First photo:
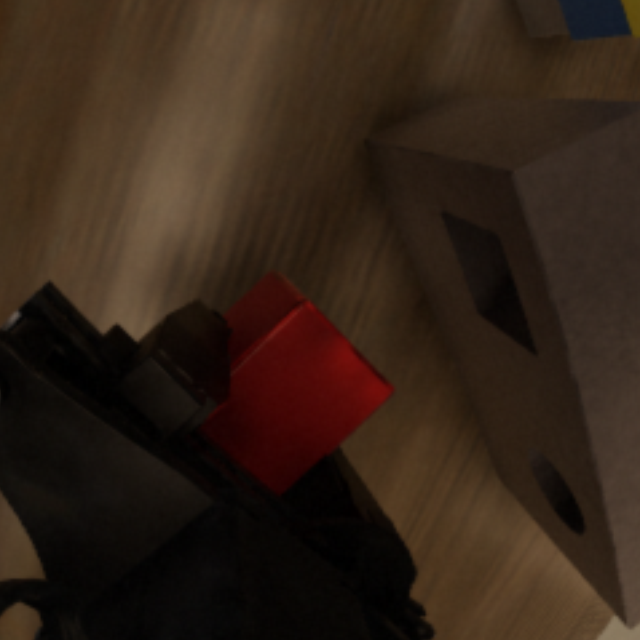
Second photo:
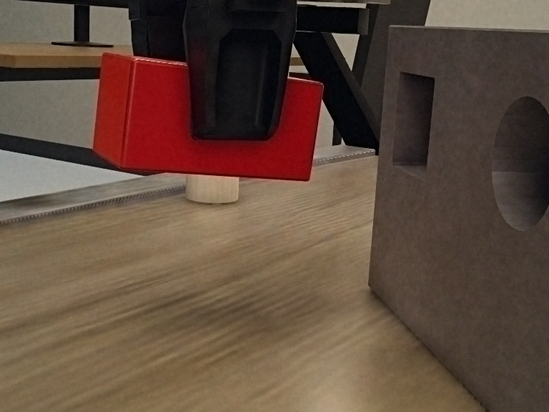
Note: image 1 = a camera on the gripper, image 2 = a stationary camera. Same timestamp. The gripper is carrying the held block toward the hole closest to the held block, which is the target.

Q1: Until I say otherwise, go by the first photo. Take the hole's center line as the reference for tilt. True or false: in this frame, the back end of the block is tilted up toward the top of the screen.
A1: False

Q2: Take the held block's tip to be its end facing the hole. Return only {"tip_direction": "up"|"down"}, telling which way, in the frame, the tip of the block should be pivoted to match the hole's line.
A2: {"tip_direction": "down"}

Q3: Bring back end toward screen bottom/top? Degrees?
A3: Toward screen top, 16.9°

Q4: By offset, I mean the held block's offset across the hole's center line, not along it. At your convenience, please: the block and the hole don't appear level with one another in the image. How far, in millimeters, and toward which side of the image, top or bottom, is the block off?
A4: Toward the top, 7.0 mm

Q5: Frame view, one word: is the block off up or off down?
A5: up

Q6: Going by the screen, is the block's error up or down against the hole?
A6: The error is up on the screen.
